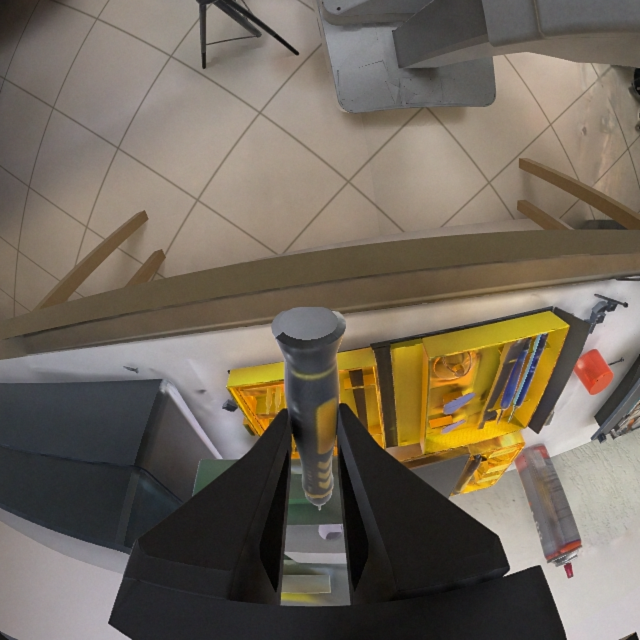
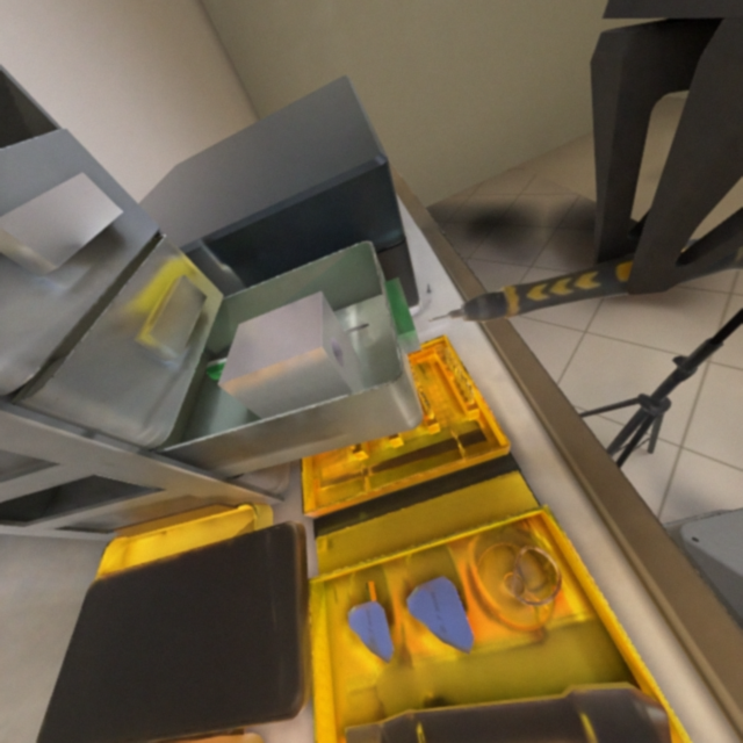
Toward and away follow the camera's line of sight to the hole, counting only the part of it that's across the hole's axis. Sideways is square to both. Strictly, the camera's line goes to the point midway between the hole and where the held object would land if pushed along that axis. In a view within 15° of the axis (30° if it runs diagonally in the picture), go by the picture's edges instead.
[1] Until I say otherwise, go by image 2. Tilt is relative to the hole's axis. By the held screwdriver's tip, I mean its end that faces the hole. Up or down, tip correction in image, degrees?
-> Down 7°
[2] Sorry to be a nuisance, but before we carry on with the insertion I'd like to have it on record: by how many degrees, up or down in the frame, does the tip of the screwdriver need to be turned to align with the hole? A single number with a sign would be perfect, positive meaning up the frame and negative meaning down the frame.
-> -7°
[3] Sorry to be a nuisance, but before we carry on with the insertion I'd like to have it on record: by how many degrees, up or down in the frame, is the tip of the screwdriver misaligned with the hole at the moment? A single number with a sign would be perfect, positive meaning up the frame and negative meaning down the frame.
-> +7°
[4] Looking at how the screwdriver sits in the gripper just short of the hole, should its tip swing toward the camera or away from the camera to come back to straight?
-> Its tip should swing 3° toward the camera.
